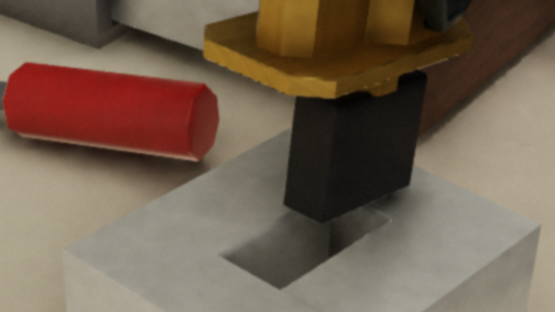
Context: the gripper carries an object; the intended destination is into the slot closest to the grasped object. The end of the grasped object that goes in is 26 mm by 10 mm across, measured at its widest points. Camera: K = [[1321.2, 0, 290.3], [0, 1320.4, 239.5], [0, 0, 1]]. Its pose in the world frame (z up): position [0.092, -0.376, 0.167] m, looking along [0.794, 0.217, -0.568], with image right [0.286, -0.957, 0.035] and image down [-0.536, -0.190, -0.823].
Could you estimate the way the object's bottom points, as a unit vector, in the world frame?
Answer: [-0.12, 0.04, -0.99]

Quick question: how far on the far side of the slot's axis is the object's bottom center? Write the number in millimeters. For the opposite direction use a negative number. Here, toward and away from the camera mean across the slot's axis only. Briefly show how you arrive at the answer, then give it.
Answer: Bottom at (347, 197), slot at (307, 235)
Gap along the axis ≈ 3.5 mm
Pushed straight in, it lands at (346, 213)
Its miss has a component of 24.2 px further from the camera
Scale that way ≈ 3.09 px/mm
Offset = 24.2 / 3.09 = 7.8 mm
Final answer: +7.8

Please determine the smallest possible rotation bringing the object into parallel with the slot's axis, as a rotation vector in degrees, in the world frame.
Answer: [-2, -7, 0]

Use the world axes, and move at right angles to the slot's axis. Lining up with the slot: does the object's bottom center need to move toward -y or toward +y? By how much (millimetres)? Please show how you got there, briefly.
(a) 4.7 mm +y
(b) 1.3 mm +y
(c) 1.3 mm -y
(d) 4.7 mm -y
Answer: Move to the right ≈ -6.7 mm, along [0.23, -0.97, 0.00]
Move further from the camera ≈ -7.8 mm, along [0.97, 0.23, 0.00]
y: -6.7 × -0.97 + -7.8 × 0.23 = 4.7 mm
Final answer: a

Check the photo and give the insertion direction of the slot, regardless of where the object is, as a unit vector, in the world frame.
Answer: [0.00, 0.00, -1.00]

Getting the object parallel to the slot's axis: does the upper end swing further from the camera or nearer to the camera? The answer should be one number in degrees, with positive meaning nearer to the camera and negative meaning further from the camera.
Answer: +6

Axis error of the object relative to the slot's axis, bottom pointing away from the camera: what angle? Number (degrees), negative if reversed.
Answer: -6

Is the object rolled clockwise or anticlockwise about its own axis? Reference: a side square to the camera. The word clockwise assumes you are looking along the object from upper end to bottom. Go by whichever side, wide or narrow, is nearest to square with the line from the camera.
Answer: Clockwise
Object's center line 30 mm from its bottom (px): (369, 41)
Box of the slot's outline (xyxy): [220, 188, 390, 288]
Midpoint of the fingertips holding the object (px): (381, 5)
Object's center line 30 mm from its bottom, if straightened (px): (357, 47)
